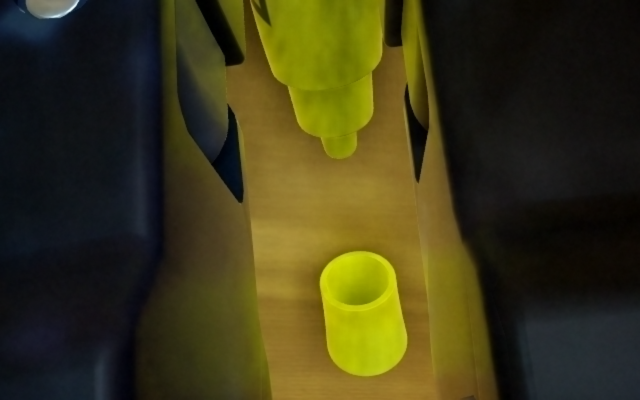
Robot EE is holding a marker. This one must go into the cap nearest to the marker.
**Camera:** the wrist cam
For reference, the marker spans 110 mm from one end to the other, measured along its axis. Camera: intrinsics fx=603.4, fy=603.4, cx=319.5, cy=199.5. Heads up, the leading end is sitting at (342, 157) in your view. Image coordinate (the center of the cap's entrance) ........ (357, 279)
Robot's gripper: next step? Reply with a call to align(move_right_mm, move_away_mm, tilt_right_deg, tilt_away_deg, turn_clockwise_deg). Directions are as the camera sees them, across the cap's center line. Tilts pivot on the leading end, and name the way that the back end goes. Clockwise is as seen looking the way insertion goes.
align(-0.7, 2.0, 0, 2, 0)
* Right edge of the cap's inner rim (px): (388, 274)
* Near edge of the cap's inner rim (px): (361, 304)
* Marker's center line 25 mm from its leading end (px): (320, 21)
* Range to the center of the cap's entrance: 12.7 cm
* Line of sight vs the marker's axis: 49°
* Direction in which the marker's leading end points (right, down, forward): [0.15, 0.70, 0.70]
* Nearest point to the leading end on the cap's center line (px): (337, 150)
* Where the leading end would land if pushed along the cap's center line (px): (361, 286)
